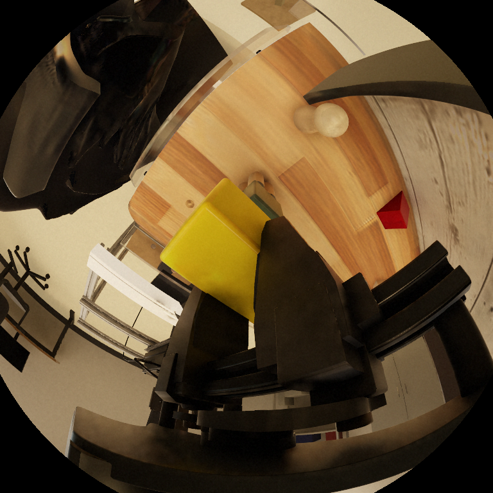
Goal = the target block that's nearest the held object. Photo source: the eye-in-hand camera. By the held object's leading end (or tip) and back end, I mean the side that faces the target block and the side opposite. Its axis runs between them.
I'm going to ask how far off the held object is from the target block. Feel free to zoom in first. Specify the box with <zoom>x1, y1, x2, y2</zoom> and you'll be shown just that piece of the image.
<zoom>170, 150, 380, 360</zoom>
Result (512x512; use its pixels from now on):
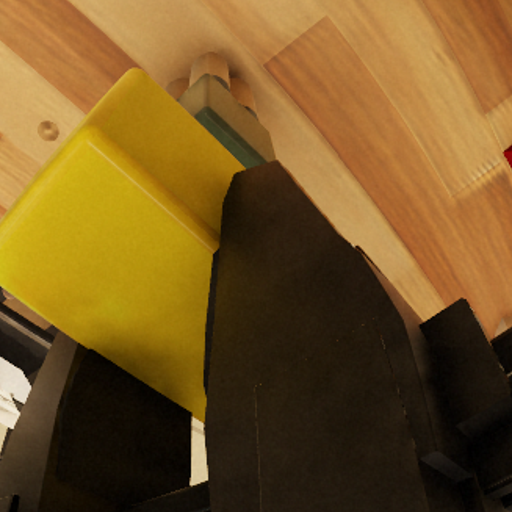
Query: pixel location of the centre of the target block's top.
[205, 180]
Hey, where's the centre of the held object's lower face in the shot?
[205, 228]
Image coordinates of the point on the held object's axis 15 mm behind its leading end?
[200, 280]
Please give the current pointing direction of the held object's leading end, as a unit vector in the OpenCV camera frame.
[0.10, -0.56, 0.82]
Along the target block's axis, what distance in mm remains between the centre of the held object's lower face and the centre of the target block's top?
32 mm
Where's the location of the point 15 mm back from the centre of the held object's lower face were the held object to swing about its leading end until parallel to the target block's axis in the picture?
[205, 284]
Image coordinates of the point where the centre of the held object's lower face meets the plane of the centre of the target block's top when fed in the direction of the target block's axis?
[206, 149]
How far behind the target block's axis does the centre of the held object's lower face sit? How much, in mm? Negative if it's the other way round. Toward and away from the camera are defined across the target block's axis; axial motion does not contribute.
-9
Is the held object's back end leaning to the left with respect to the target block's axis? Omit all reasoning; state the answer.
Yes
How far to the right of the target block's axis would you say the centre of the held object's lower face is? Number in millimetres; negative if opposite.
0
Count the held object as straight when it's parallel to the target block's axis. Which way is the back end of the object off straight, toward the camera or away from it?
Toward the camera, by 3°.
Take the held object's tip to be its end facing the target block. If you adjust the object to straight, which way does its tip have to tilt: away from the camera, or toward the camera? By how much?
Toward the camera, 3 degrees
